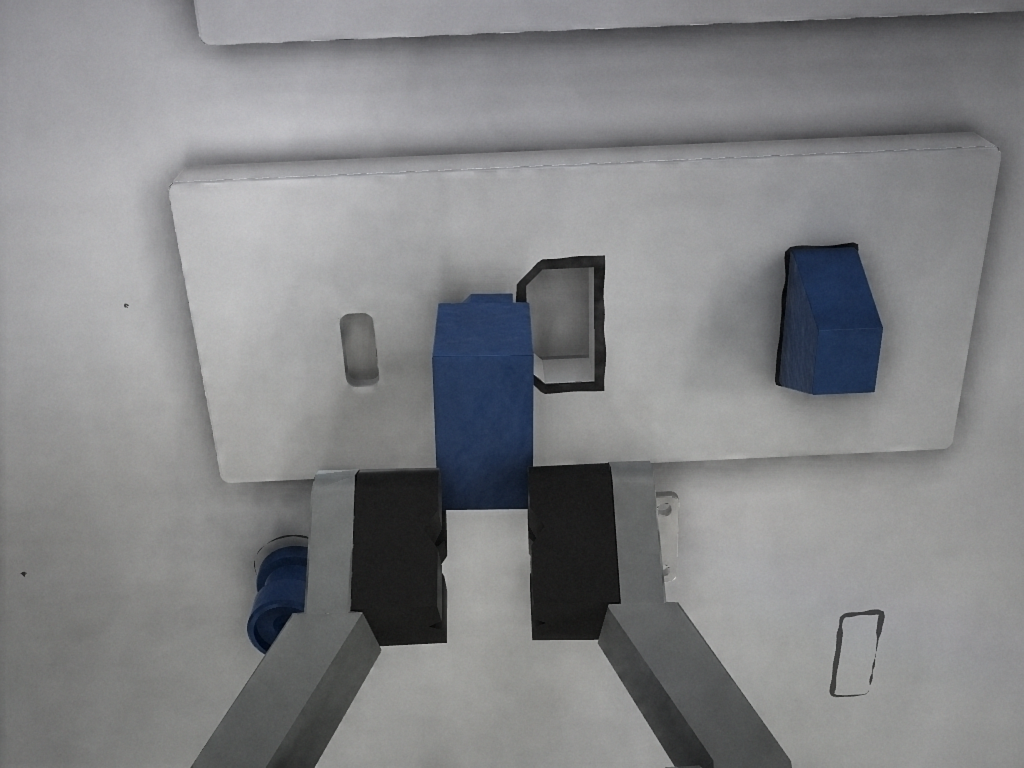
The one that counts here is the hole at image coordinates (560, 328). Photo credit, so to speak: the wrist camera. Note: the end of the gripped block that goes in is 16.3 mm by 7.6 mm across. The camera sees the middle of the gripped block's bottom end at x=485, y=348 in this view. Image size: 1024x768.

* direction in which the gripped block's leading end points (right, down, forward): [-0.02, -0.44, 0.90]
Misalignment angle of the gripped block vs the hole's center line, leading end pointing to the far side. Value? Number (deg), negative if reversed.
1
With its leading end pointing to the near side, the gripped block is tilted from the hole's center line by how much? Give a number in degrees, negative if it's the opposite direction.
-1
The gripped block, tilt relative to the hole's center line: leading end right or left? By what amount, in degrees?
1 degree right
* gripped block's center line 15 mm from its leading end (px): x=484, y=397
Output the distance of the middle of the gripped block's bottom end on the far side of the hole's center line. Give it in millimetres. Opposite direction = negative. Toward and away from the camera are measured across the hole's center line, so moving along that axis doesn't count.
-1
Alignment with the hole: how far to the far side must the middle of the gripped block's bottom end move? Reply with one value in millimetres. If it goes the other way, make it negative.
1
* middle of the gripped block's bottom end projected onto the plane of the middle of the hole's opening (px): x=484, y=326
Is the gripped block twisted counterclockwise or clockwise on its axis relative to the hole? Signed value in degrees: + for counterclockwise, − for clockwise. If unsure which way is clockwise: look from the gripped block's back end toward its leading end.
-2
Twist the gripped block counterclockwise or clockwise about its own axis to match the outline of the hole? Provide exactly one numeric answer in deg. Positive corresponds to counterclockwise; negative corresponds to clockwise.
2
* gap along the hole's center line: 7 mm
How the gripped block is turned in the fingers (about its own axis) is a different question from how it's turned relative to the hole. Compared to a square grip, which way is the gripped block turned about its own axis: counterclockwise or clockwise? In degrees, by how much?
1 degree clockwise
